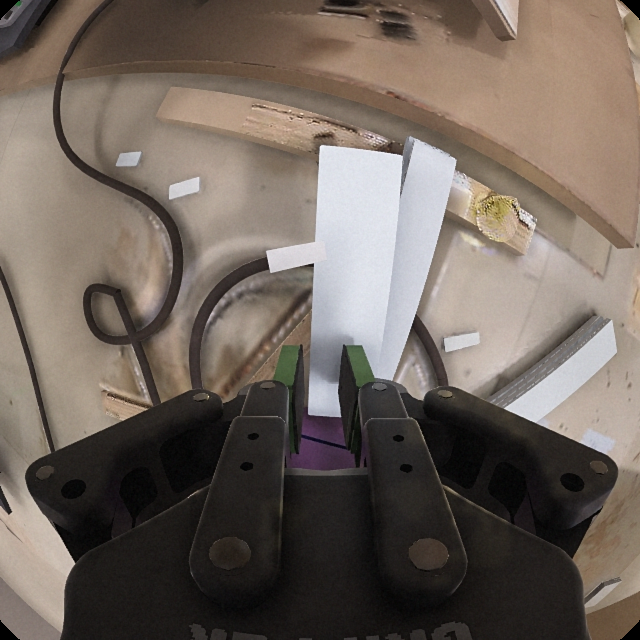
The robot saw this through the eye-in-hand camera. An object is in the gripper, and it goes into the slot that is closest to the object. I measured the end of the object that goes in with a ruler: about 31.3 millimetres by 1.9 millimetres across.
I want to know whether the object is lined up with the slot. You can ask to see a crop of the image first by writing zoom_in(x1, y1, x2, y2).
zoom_in(140, 100, 520, 480)
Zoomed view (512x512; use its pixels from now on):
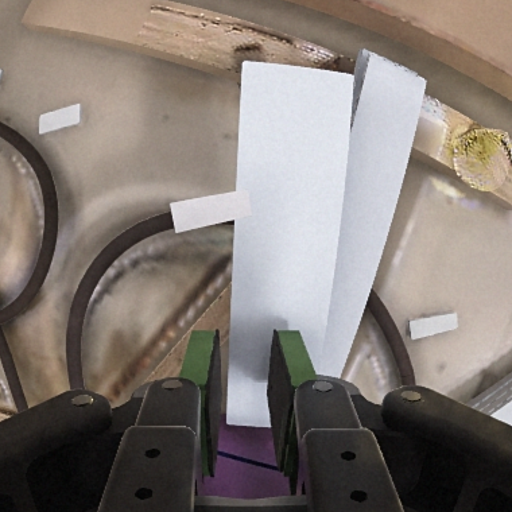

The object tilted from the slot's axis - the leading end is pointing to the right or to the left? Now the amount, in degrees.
12.8° right

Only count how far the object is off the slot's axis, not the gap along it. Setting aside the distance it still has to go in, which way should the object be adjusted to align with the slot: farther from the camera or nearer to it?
Nearer

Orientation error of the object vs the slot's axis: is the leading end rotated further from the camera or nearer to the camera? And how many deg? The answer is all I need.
8.1° further

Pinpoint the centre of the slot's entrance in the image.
[258, 463]

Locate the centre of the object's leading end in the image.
[267, 426]

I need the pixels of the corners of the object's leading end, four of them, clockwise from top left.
[226, 423], [308, 426], [308, 429], [226, 426]

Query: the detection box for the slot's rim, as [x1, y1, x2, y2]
[213, 449, 300, 476]

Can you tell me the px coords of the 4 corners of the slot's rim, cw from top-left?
[214, 449], [300, 472], [300, 476], [213, 453]

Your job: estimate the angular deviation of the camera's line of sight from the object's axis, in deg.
54.0

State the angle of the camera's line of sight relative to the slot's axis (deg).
55.6

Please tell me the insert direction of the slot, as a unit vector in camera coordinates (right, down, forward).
[-0.29, 0.93, 0.22]

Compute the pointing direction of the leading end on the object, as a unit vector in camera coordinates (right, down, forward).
[-0.05, 0.95, 0.31]

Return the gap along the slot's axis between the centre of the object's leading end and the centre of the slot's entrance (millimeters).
7.6

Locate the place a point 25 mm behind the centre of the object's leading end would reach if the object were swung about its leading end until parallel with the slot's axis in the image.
[290, 368]

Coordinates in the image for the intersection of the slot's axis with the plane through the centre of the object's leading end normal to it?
[264, 447]

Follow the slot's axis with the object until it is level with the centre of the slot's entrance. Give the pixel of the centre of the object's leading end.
[261, 442]
